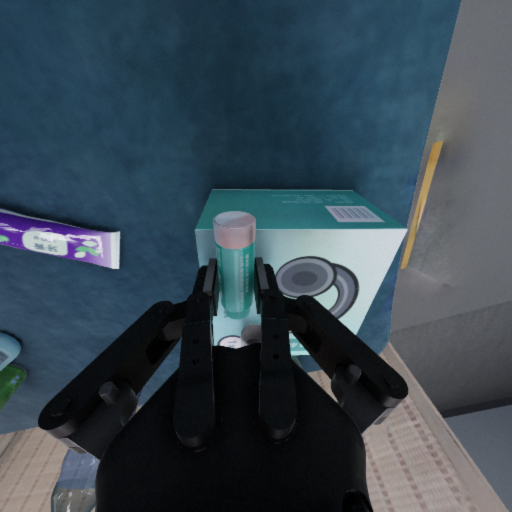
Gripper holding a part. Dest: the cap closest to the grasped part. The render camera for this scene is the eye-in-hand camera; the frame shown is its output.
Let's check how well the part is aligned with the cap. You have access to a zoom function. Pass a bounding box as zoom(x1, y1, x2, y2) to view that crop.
zoom(120, 200, 310, 390)
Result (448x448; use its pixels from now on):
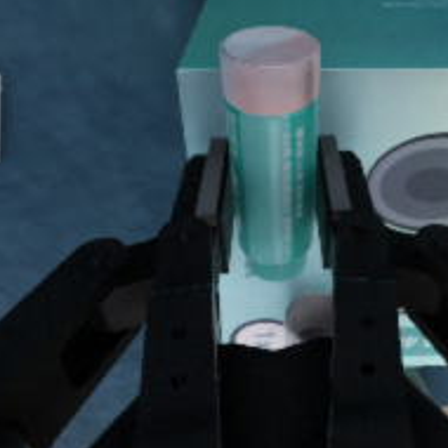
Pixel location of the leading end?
(277, 257)
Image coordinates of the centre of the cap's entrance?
(317, 317)
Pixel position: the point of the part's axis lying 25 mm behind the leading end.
(275, 203)
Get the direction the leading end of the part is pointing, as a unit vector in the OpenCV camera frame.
[-0.03, 0.83, 0.56]
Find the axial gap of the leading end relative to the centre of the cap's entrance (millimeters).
36.4
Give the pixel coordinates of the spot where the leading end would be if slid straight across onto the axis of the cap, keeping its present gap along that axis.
(319, 251)
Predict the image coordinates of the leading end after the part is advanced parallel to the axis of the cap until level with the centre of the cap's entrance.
(278, 323)
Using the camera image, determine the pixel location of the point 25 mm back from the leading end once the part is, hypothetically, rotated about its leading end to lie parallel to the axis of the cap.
(275, 202)
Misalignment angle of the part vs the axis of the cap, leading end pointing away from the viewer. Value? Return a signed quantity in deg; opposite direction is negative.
1
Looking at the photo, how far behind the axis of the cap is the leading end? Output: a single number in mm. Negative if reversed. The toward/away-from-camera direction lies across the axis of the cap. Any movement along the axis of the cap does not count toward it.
-2.8
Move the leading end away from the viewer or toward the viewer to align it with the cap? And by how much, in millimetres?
2.8 mm away
